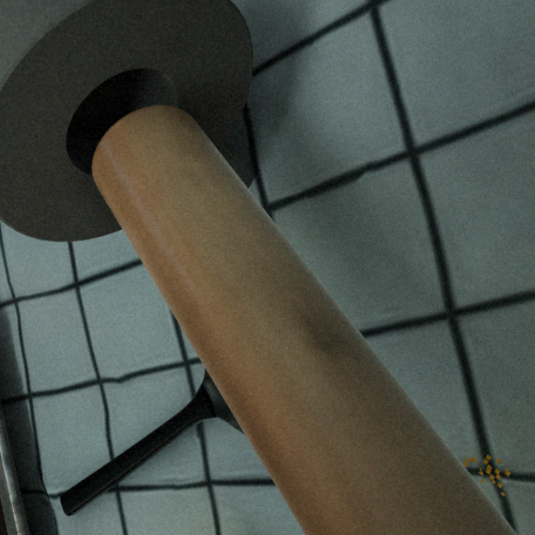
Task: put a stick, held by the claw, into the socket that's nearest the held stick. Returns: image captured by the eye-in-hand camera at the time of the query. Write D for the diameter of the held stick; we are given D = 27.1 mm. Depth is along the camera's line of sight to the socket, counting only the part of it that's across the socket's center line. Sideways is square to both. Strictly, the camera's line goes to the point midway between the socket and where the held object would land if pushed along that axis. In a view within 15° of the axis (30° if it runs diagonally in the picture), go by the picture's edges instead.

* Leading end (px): [144, 152]
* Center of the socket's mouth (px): [123, 123]
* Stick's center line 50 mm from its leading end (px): [245, 299]
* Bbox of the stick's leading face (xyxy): [90, 102, 197, 198]
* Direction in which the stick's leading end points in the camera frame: [-0.36, -0.65, 0.67]
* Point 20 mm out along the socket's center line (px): [167, 175]
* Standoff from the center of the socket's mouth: 7 mm
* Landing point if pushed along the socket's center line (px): [129, 134]
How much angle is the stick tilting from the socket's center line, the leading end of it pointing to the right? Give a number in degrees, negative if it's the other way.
4.2
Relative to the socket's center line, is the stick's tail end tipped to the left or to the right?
Left
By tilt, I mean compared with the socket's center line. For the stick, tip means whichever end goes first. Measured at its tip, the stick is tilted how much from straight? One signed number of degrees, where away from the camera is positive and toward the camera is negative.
+6.3°
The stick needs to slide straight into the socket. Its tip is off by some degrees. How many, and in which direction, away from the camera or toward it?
6.3 degrees, away from the camera.
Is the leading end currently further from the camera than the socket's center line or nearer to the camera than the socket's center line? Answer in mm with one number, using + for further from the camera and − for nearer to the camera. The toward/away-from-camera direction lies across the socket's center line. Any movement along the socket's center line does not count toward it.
4
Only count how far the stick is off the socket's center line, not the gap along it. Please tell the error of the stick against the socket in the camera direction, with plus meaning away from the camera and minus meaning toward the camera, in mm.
+4 mm
